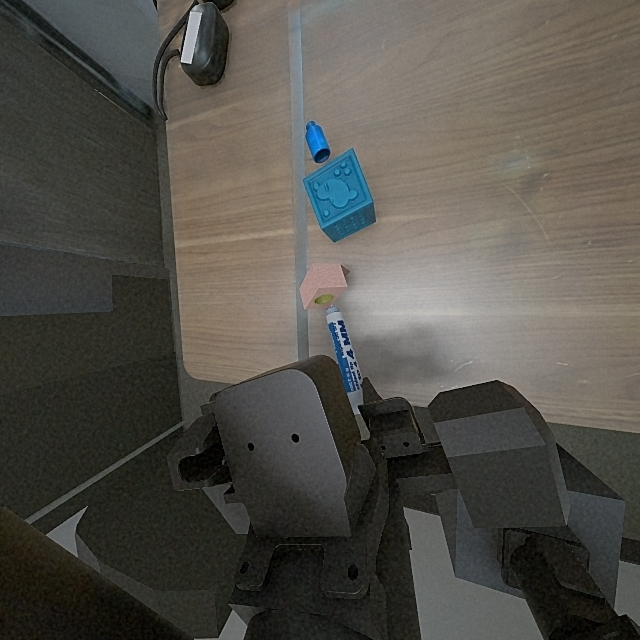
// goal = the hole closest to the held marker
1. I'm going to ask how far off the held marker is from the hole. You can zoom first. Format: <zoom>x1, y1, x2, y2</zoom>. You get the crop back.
<zoom>290, 270, 390, 370</zoom>
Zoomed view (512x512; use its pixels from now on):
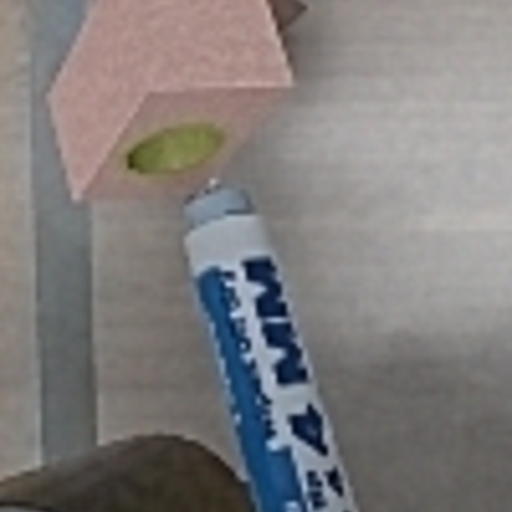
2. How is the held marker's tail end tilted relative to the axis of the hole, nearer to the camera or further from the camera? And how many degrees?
0°
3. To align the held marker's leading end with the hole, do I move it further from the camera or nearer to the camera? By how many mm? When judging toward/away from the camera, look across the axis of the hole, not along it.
Unclear from this view: somewhere between 17 mm nearer and 6 mm nearer. I'd look again from closer, or from another side.
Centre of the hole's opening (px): [172, 151]
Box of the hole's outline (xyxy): [126, 127, 218, 173]
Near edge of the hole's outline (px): [166, 131]
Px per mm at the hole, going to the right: 5.2
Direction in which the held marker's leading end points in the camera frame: [-0.25, -0.92, 0.31]
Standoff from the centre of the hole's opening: 4 mm
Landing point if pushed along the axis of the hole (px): [206, 167]
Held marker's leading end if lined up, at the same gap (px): [178, 171]
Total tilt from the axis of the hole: 0°
